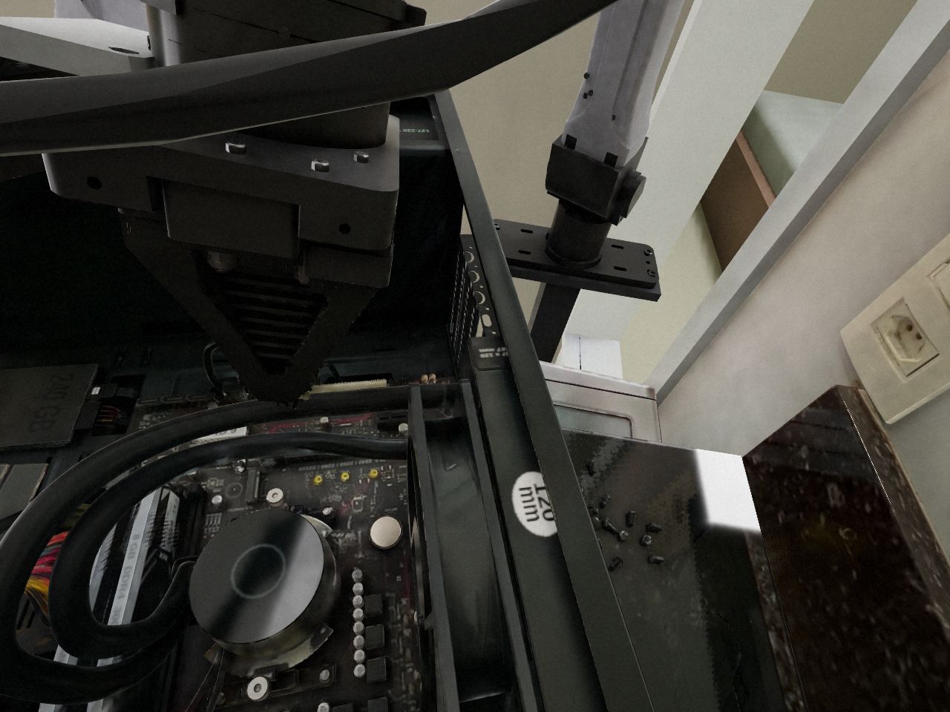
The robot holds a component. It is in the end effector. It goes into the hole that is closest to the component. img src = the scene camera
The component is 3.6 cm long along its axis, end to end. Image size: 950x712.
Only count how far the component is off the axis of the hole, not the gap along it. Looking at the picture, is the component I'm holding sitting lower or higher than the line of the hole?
higher
